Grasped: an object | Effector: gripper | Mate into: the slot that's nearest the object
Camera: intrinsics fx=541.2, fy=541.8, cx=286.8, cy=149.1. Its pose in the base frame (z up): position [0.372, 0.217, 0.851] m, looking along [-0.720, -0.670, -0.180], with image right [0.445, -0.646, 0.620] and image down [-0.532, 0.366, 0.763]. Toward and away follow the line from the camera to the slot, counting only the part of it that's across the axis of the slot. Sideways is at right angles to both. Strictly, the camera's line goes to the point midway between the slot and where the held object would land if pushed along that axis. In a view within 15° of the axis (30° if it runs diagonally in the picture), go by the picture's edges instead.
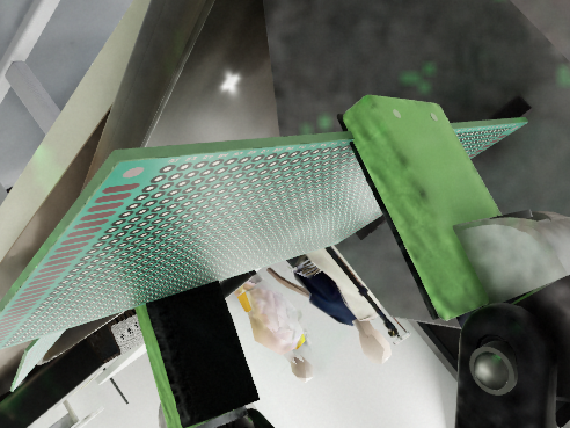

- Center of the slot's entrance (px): [426, 179]
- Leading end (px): [417, 189]
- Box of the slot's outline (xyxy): [351, 93, 534, 240]
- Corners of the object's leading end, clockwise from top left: [335, 239], [525, 117], [528, 121], [337, 243]
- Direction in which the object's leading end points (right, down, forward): [0.69, -0.07, 0.72]
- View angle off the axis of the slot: 38°
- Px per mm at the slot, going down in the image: 3.2
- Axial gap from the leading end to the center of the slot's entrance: 6.4 mm
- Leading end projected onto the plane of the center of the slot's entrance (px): [427, 181]
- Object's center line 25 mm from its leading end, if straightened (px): [375, 226]
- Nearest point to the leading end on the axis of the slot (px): [416, 187]

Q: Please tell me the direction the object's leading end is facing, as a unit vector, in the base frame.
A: [-0.17, -0.95, 0.25]

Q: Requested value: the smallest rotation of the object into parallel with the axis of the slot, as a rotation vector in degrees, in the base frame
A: [14, 0, 10]

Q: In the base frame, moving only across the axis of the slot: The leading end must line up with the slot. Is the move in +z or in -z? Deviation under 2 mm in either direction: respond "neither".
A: neither

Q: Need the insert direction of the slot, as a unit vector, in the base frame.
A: [0.00, -1.00, 0.00]

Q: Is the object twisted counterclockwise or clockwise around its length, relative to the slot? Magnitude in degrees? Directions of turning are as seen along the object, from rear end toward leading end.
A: Clockwise, 3°

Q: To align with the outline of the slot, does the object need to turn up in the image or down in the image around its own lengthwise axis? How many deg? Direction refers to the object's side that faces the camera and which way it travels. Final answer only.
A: Up, 3°

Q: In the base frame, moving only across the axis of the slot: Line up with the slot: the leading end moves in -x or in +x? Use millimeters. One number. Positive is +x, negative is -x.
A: 0.1
